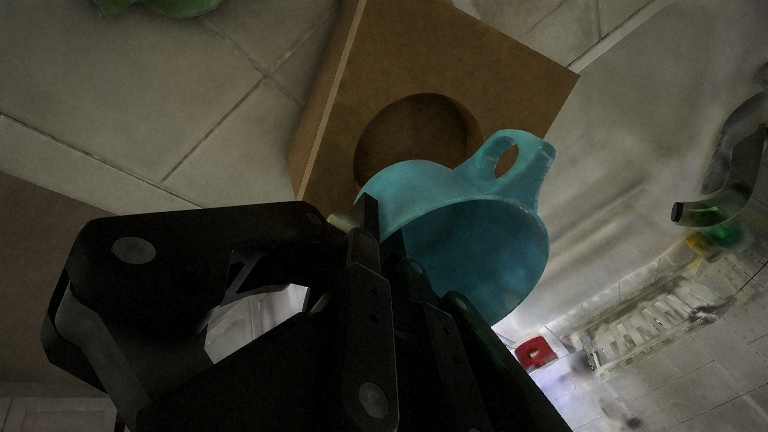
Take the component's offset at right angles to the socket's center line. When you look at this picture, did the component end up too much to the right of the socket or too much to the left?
left

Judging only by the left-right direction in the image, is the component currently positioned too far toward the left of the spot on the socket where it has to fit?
Yes

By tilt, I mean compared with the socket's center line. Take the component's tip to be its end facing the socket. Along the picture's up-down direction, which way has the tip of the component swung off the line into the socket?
Upward

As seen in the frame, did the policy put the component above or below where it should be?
Below

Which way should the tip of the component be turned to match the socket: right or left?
Right
